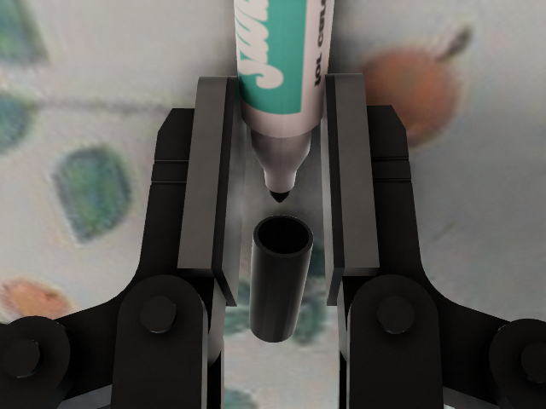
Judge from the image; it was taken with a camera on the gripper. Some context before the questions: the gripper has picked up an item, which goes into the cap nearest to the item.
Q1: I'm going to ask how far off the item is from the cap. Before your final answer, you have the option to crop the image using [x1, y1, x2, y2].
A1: [140, 60, 400, 320]
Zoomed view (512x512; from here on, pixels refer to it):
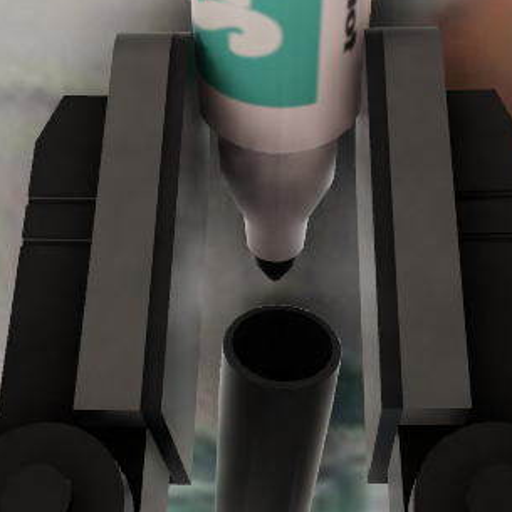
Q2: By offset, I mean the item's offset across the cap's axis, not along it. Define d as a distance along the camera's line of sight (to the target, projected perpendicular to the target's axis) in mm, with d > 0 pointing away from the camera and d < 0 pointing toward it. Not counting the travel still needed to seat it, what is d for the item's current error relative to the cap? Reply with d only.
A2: -2.6
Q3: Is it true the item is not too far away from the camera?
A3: Yes
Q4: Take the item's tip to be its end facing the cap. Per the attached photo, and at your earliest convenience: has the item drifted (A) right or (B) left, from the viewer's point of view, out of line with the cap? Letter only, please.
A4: B
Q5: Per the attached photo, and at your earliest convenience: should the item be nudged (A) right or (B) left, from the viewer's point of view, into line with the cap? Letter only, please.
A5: A
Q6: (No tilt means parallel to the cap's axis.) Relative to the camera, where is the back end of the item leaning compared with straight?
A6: Toward the camera
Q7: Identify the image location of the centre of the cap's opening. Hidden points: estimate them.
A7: (282, 344)
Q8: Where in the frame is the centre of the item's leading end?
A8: (274, 276)
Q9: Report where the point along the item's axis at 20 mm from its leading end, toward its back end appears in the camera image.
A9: (277, 148)
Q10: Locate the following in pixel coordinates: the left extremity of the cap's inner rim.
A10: (232, 338)
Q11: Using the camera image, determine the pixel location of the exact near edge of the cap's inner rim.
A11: (278, 381)
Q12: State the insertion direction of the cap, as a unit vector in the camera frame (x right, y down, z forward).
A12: [-0.08, 0.74, 0.67]
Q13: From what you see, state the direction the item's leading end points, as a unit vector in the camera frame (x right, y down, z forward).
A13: [-0.01, 0.65, 0.76]
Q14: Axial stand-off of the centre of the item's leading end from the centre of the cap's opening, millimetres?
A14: 13.7 mm
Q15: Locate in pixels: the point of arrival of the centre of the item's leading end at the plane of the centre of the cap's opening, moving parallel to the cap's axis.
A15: (265, 357)
